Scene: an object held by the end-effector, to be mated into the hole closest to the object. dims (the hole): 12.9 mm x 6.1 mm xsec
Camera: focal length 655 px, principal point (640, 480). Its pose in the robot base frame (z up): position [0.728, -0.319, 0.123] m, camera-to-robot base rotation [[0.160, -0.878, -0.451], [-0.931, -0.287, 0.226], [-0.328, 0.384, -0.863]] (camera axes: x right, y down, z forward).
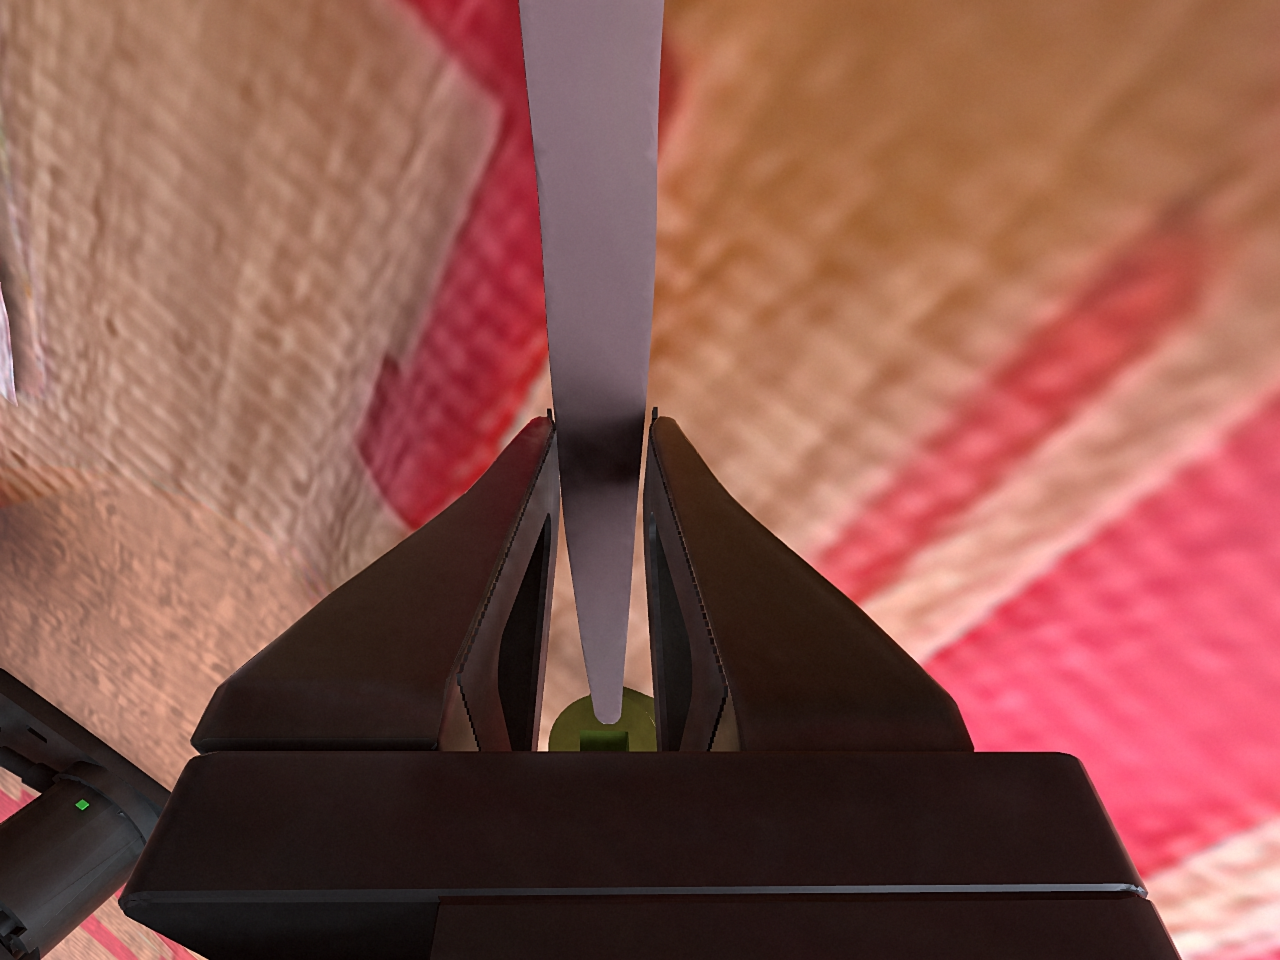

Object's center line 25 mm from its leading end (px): (607, 654)
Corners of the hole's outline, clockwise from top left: (579, 730), (629, 731), (629, 754), (578, 752)
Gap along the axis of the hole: 5.9 mm
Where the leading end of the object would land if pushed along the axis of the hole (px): (606, 735)

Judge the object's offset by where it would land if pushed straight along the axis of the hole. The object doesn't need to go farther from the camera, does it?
No, it doesn't.

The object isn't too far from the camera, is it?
Yes, it is.

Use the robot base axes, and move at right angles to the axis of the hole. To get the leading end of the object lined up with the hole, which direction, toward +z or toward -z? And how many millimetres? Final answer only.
1.9 mm +z

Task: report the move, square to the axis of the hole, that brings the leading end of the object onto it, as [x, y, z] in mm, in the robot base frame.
[-0.5, -0.1, 1.9]

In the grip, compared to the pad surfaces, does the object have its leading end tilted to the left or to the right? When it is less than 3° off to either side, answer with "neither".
neither

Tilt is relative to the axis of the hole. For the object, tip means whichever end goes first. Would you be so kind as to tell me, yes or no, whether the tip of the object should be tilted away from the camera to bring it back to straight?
Yes

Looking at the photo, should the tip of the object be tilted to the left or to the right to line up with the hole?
To the left.

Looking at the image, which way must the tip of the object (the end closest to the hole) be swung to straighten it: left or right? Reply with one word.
left
